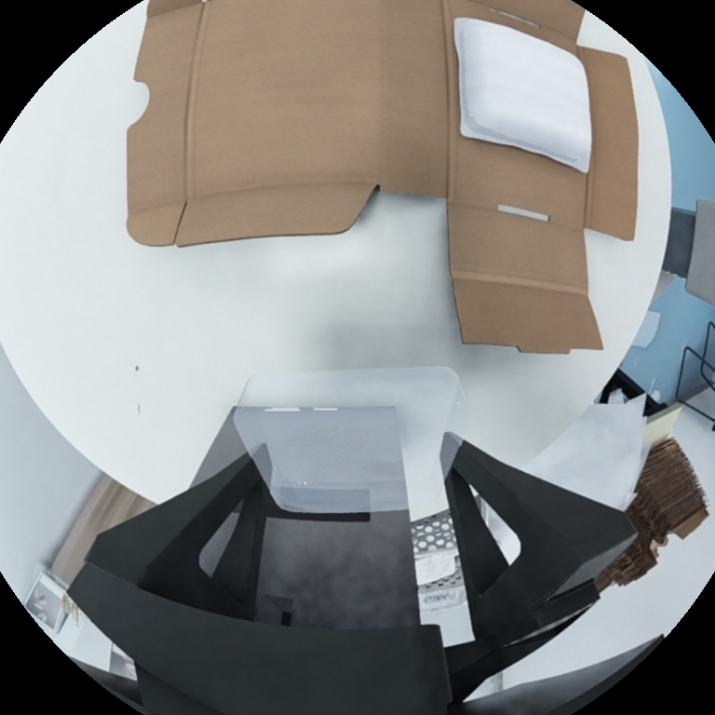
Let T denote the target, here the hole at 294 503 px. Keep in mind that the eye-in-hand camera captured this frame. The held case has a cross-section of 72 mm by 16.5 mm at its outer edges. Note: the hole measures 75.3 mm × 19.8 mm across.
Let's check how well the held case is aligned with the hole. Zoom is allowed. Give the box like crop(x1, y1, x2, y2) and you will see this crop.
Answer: crop(220, 150, 660, 590)
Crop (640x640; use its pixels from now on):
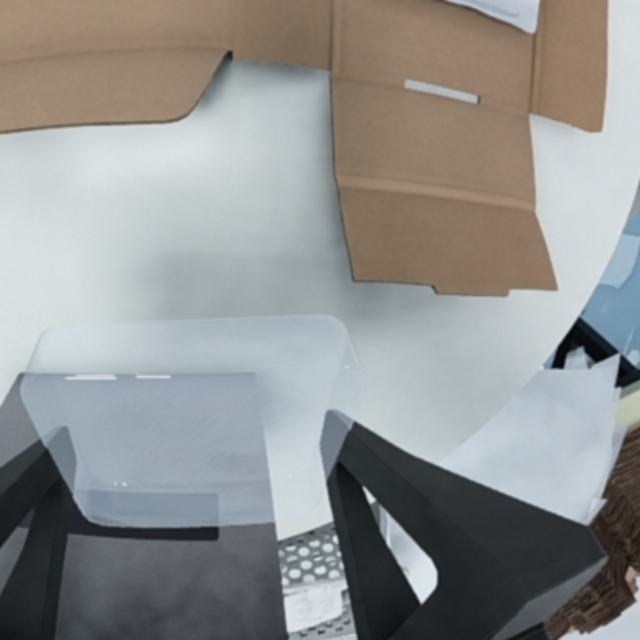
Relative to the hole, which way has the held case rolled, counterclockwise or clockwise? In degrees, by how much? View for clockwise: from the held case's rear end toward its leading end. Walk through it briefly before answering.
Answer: Across its leading end, its midline runs from (102, 504) to (298, 498)
Matched to the hole, that would run from (102, 501) to (298, 501)
So it's rolled about 2° counterclockwise
=> Counterclockwise, 2 degrees
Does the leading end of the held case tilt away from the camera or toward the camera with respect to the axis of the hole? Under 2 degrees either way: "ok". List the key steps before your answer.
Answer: If it were straight, the held case would be seen about 34° from end-on
It's seen about 26° from end-on
Its rear end leans 34 - 26 = 8° toward the camera, so its leading end points away from the camera
=> Away
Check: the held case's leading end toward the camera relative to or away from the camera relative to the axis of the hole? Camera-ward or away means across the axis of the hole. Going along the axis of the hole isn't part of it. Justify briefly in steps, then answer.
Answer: Leading end at (199, 505), hole at (108, 513)
Gap along the axis ≈ 6.3 mm
Pushed straight in, it lands at (200, 515)
Its miss has a component of 19.4 px toward the camera
Scale that way ≈ 2.37 px/mm
Offset = 19.4 / 2.37 = 8.2 mm
=> Toward
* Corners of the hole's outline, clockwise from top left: (19, 482), (218, 492), (219, 540), (3, 524)
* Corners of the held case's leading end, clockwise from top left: (104, 483), (294, 477), (301, 520), (99, 526)
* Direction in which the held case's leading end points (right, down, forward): [0.02, 0.80, 0.60]
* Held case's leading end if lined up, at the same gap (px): (105, 503)
